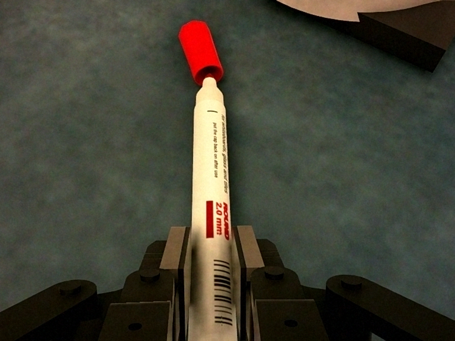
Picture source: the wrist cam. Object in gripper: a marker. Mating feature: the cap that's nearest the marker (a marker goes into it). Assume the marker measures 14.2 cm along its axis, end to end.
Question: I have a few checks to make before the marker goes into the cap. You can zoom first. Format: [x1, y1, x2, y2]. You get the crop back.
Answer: [150, 20, 250, 120]
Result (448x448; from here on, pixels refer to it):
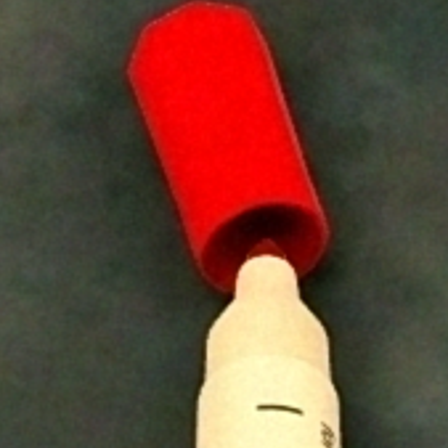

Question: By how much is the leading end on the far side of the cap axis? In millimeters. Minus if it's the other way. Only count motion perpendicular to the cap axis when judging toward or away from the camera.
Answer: -2.3

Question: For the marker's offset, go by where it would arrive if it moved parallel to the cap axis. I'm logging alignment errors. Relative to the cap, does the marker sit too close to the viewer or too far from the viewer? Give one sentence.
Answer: It sits too close to the viewer.

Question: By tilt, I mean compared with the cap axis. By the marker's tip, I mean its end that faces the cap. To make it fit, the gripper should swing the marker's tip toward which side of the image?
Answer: Left

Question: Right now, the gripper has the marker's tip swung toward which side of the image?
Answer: Right

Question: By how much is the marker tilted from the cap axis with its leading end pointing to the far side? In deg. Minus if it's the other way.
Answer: 11.6

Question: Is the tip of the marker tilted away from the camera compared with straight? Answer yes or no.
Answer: yes
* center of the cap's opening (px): (263, 248)
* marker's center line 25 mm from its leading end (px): (268, 398)
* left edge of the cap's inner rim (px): (207, 268)
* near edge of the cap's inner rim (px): (250, 209)
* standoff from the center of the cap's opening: 1.5 mm
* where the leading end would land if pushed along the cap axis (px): (262, 233)
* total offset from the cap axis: 2.3 mm
